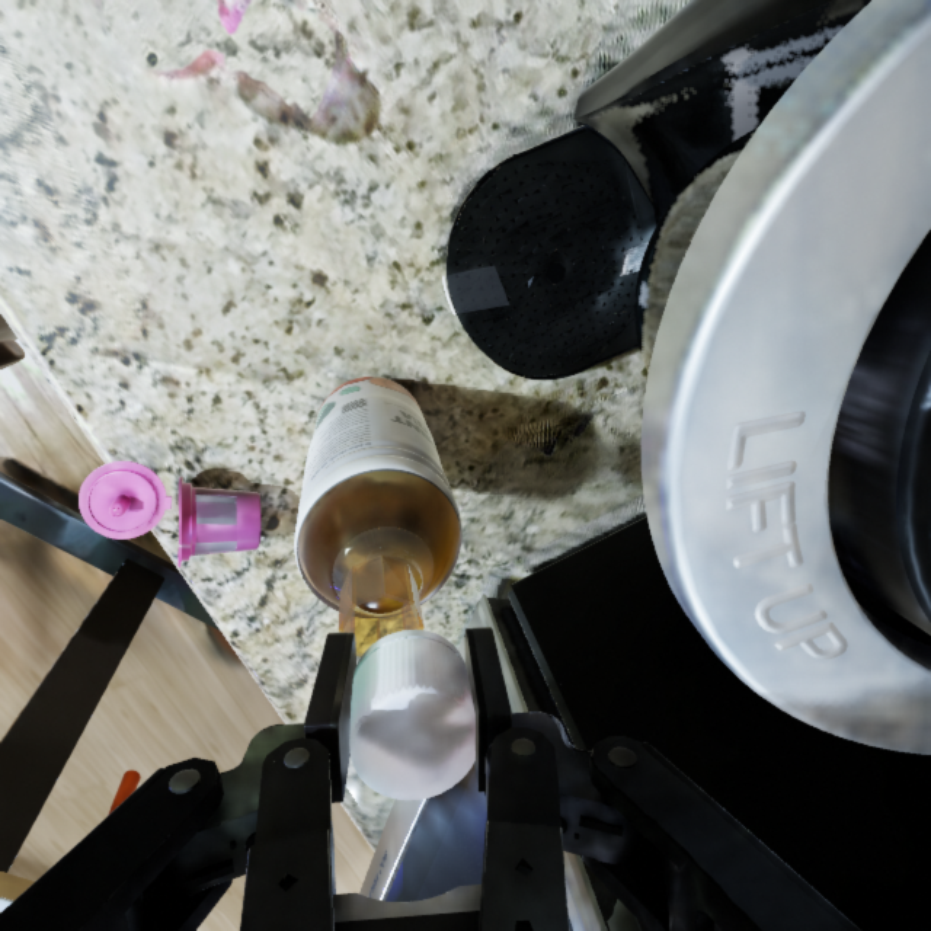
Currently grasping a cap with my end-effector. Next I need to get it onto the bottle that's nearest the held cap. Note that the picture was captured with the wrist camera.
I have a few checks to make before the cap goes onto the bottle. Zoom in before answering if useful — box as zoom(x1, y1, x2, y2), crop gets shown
zoom(240, 540, 560, 860)
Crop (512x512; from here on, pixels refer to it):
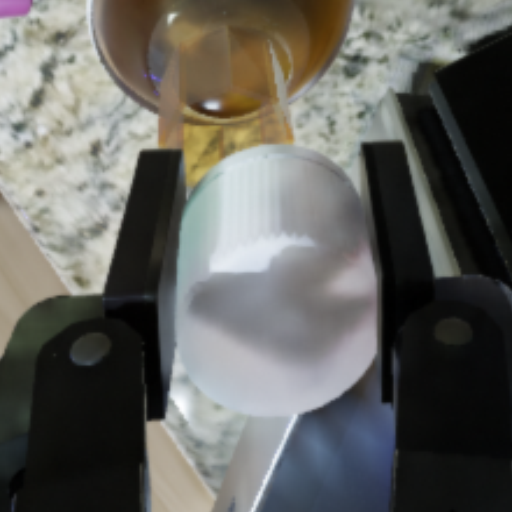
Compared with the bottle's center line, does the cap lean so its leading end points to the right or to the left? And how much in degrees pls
Right, 1°
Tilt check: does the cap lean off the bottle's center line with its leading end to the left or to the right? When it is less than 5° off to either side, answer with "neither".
neither
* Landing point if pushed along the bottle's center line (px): [260, 130]
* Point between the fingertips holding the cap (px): [276, 186]
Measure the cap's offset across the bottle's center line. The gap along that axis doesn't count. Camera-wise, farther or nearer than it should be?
Nearer
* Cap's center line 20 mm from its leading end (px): [282, 309]
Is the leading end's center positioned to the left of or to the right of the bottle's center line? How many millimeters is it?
Right, 6 mm
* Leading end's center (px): [272, 226]
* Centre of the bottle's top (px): [227, 142]
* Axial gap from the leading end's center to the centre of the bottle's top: 26 mm
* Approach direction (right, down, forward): [-0.17, -0.36, 0.91]
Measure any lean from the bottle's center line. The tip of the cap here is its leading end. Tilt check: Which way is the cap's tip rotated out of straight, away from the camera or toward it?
The tip is rotated 7° away from the camera.
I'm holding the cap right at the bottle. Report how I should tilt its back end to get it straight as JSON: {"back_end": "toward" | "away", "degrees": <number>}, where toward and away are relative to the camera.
{"back_end": "away", "degrees": 7}
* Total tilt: 7°
